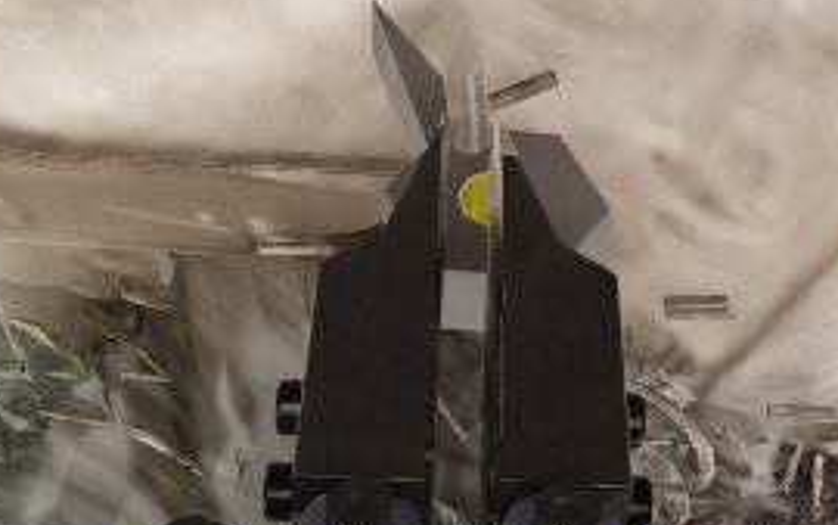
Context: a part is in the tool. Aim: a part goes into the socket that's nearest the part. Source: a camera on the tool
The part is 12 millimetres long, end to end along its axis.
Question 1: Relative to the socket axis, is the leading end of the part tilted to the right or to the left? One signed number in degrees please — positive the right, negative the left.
6
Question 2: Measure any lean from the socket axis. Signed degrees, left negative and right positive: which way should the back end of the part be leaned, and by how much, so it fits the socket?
+6°
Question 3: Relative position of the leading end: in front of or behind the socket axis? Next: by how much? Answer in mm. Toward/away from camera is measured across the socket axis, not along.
17.2 mm in front
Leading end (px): (472, 143)
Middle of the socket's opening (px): (496, 198)
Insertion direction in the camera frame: [-0.03, 0.70, 0.72]
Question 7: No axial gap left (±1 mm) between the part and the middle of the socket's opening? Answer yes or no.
No
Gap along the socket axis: 27.8 mm
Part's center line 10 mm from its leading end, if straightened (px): (474, 79)
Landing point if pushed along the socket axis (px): (468, 299)
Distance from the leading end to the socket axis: 17.5 mm
